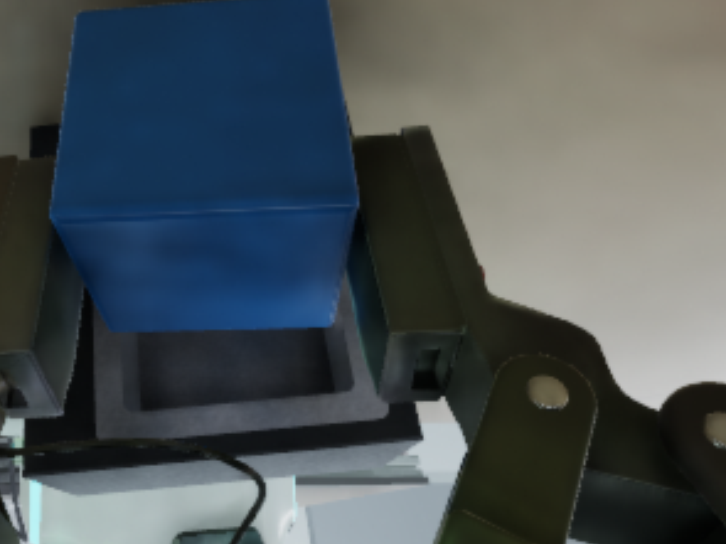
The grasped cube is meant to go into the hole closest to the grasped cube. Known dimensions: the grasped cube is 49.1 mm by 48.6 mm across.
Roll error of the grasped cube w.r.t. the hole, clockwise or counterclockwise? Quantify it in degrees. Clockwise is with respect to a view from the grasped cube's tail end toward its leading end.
4.8 deg clockwise
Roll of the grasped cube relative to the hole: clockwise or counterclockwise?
Clockwise
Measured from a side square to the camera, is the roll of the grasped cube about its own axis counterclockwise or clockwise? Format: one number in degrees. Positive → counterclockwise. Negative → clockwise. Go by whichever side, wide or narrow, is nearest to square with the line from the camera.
-5.1
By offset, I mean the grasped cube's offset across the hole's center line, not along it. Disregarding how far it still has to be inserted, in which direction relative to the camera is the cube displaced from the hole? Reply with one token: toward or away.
away
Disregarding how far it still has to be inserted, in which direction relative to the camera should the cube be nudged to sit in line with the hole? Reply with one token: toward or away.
toward
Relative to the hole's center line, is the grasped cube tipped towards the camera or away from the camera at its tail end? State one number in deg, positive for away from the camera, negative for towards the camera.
5.5
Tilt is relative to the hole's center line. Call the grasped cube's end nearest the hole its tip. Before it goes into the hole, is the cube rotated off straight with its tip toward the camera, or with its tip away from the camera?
It's rotated with its tip toward the camera.
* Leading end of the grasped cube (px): [217, 235]
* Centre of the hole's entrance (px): [225, 293]
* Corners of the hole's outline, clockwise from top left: [114, 210], [316, 187], [355, 391], [123, 414]
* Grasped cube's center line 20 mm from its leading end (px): [211, 187]
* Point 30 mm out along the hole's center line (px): [221, 241]
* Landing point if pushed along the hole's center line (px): [218, 245]
